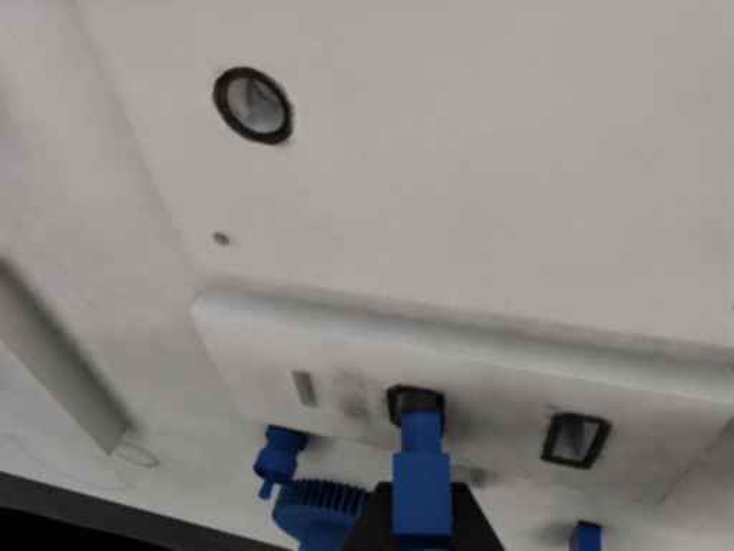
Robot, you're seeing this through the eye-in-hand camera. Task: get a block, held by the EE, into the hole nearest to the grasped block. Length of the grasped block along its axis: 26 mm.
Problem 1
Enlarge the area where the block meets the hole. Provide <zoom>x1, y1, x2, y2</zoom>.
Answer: <zoom>280, 321, 510, 551</zoom>
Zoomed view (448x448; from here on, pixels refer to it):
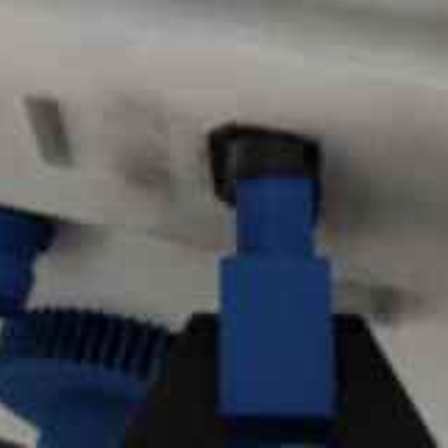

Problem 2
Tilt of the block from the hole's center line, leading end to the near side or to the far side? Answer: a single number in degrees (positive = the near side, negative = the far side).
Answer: 8

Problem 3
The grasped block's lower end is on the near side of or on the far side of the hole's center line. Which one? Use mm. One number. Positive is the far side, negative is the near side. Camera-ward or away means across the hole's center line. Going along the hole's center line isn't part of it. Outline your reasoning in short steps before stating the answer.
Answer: Leading end at [274, 191], hole at [266, 176]
Gap along the axis ≈ 3.1 mm
Pushed straight in, it lands at [279, 169]
Its miss has a component of 9.4 px to the near side
Scale that way ≈ 4.0 px/mm
Offset = 9.4 / 4.0 = 2.4 mm
So: -2.4
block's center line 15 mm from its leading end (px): [276, 320]
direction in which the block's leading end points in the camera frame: [0.04, -0.83, 0.56]
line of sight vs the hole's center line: 61°
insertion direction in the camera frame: [0.26, -0.71, 0.65]
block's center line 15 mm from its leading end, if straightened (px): [248, 309]
